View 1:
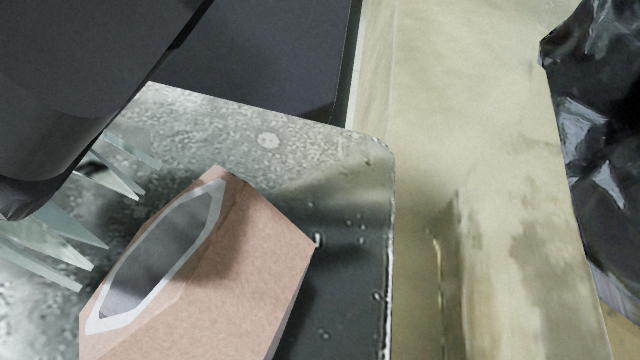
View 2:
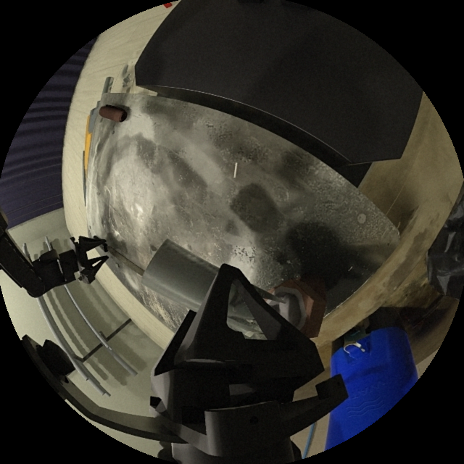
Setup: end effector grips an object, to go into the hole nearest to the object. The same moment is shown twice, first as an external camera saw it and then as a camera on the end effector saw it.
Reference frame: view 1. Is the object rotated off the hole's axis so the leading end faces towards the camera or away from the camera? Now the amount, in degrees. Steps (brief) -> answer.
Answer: If it were straight, the object would be seen about 78° from end-on
It's seen about 90° from end-on
Its back end leans 90 - 78 = 12° away from the camera, so its leading end points towards the camera
Answer: 12° towards
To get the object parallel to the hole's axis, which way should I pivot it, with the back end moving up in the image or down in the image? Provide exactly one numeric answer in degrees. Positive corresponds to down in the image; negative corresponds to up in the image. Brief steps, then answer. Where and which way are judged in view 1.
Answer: Leading end at (123, 228)
10 mm back along its center line: (86, 209)
If it were straight, that would be at (90, 204)
The difference has a component of 6.5 px down in the image
At about 4.21 px/mm, that's 6.5 / 4.21 = 1.5 mm
Its back end leans asin(1.5 / 10) = 9° that way, so its leading end points up in the image
Answer: -9
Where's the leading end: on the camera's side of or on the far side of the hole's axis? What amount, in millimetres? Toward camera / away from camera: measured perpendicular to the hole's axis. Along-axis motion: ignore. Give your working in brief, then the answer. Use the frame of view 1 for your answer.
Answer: View 1: leading end at (123, 228), hole at (155, 253)
View 2: leading end at (273, 317), hole at (282, 313)
Let g be the gap along the axis, d the offset away from view 1's camera, and s the offset downward in view 1
s ≈ 0.2 mm
In view 1 it looks 10.2 mm out along the axis: 0.96 g + 0.28 d = 10.2
In view 2 it looks 4.4 mm across the axis (down is positive): -1.0 d - 0.03 s = 4.4
Solving: g = 11.9 mm, d = -4.4 mm
Answer: 4.4 mm to the camera's side
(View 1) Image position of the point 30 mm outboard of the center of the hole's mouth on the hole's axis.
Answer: (62, 181)
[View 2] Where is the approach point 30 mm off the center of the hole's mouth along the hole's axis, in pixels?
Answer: (259, 310)
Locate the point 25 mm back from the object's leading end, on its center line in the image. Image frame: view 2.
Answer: (250, 308)
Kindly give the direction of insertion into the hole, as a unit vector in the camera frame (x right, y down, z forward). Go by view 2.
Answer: [0.82, 0.37, 0.43]
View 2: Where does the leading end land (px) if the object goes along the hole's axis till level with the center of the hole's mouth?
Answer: (281, 317)
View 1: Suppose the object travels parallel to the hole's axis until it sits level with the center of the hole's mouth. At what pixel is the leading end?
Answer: (159, 256)
